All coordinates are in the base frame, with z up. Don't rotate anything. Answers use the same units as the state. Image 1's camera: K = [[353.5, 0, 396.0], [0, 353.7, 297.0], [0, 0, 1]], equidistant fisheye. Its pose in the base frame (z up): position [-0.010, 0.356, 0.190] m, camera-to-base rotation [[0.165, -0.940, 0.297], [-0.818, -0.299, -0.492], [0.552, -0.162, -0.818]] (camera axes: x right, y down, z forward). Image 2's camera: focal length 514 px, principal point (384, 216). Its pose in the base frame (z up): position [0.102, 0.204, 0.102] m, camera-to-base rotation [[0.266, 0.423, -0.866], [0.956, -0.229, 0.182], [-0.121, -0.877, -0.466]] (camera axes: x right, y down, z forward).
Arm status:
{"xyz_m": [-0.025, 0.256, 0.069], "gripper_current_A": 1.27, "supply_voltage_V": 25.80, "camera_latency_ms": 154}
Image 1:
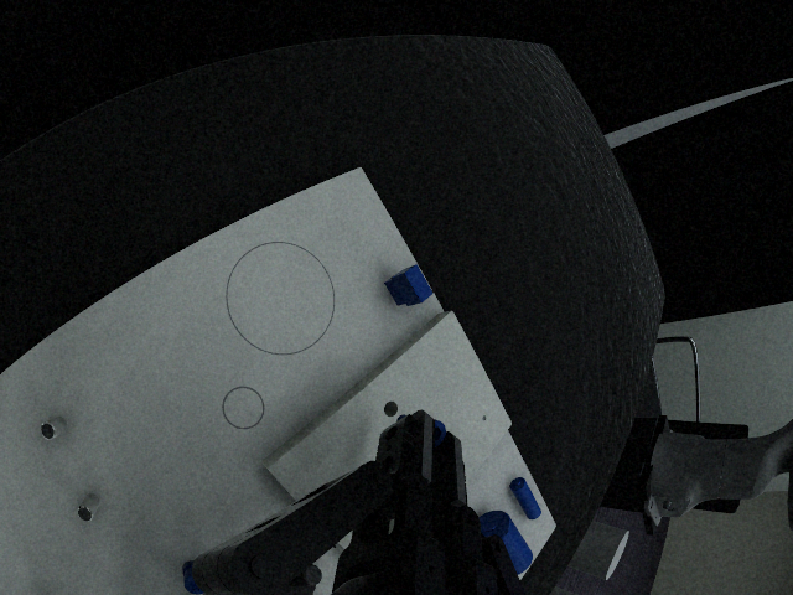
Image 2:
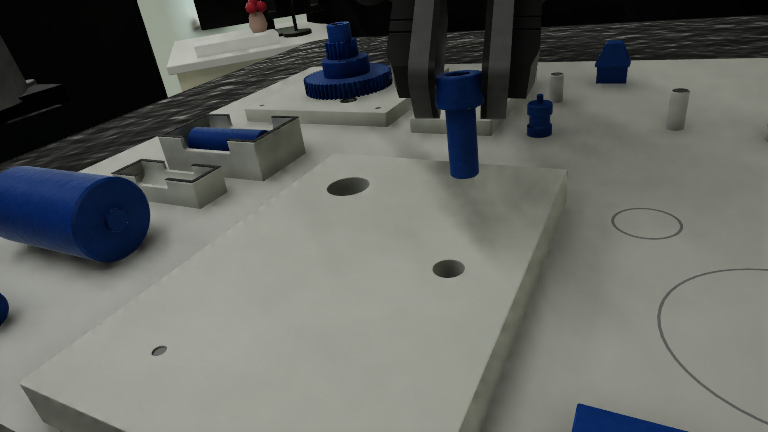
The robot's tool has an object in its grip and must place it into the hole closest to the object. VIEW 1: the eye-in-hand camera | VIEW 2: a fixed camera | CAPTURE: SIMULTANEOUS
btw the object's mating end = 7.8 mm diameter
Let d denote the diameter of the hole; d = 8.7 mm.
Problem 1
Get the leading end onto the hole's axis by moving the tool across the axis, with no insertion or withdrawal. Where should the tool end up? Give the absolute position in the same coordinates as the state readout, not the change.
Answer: [-0.020, 0.248, 0.069]
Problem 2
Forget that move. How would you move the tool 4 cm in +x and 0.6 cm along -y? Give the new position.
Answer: [0.015, 0.250, 0.069]
